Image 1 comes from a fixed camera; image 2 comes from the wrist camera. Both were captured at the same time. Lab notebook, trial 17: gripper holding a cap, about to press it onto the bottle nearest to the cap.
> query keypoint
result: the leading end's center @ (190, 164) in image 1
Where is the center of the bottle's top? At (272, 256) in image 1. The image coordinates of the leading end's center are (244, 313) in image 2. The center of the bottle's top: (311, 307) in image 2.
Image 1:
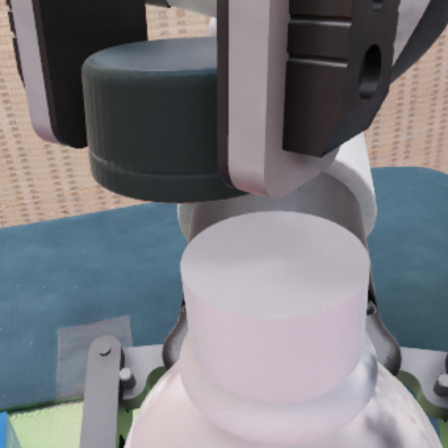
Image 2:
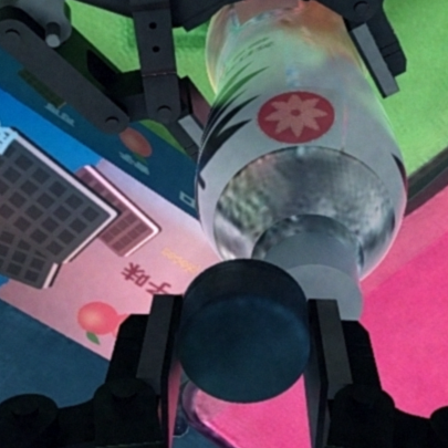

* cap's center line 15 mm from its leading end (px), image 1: (186, 69)
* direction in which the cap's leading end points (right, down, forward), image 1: [0.05, 0.90, 0.43]
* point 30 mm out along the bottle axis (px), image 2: (318, 384)
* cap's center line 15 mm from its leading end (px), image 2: (244, 347)
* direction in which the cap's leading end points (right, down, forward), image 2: [-0.01, -0.50, 0.87]
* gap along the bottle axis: 9 mm
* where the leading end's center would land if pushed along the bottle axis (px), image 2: (244, 291)
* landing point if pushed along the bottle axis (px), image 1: (195, 214)
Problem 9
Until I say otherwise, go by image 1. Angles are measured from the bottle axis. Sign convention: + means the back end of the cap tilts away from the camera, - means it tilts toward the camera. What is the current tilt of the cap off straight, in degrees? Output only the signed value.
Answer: +4
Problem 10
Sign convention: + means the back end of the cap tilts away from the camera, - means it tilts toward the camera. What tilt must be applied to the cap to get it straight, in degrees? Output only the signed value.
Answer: -4
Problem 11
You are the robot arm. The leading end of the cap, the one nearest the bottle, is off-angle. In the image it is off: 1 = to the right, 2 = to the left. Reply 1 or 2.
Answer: 2
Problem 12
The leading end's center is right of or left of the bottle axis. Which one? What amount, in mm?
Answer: left, 11 mm
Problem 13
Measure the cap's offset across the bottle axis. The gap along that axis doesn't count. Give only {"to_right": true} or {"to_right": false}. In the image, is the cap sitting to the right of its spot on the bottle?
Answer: {"to_right": false}
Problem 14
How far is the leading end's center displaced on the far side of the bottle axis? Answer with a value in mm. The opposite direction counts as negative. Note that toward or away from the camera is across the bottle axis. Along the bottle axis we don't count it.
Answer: 14
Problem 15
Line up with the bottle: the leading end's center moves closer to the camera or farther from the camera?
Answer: closer
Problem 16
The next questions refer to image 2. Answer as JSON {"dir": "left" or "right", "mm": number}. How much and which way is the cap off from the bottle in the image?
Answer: {"dir": "left", "mm": 17}
